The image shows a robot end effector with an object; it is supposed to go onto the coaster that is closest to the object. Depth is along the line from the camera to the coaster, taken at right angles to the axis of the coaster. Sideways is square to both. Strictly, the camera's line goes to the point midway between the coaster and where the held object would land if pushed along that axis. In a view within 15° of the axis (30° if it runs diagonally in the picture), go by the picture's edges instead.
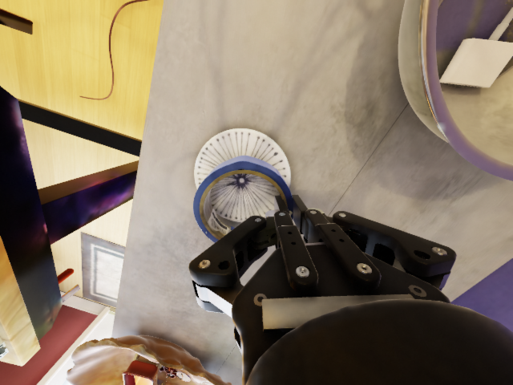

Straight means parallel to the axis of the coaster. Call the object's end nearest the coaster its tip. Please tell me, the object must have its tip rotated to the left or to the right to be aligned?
To the right.
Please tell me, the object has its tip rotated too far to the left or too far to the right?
Too far to the left.
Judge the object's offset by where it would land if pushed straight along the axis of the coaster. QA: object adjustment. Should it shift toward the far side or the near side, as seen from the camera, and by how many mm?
Near side, 17 mm
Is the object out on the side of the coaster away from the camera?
Yes
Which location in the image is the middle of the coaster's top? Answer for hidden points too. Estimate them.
[241, 181]
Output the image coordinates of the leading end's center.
[245, 199]
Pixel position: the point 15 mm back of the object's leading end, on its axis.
[244, 206]
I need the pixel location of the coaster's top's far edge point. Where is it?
[227, 219]
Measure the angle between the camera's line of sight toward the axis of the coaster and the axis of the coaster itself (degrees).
20.4
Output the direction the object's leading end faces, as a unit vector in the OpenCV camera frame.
[-0.03, -0.39, 0.92]
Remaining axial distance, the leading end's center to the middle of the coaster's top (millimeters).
Unclear from this far: about 0 to 16 mm. A closer look would settle it.
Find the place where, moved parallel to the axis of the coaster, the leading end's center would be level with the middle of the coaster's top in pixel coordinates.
[245, 198]
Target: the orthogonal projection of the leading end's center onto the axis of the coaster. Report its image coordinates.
[240, 182]
